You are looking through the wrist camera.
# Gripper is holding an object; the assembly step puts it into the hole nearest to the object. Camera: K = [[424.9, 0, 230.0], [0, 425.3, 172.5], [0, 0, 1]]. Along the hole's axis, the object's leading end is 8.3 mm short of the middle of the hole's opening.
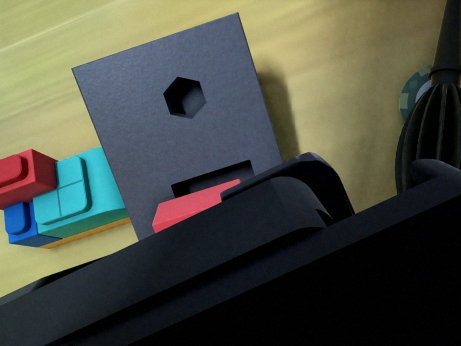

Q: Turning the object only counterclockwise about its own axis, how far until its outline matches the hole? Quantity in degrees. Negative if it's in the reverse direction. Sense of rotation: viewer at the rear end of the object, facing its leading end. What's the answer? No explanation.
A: 0
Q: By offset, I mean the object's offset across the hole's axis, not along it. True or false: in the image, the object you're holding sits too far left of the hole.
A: True
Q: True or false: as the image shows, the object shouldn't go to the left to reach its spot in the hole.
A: True
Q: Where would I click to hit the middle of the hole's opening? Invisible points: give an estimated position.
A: (216, 191)
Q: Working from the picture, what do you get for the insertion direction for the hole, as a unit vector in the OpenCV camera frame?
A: [-0.03, -0.20, 0.98]
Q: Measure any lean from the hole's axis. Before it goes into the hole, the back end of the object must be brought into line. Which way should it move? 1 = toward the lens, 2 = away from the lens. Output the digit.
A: 1
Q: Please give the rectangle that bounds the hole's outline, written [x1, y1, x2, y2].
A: [170, 159, 262, 223]
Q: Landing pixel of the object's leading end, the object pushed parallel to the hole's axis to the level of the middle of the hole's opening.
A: (205, 203)
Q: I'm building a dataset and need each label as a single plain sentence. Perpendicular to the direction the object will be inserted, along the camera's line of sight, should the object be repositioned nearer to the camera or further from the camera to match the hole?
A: It should be repositioned nearer to the camera.
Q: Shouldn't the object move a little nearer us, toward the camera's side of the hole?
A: Yes
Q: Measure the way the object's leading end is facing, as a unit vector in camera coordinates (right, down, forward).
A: [-0.05, -0.28, 0.96]
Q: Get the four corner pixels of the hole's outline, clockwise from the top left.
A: (170, 184), (249, 159), (262, 198), (184, 223)
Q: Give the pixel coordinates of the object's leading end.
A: (205, 209)
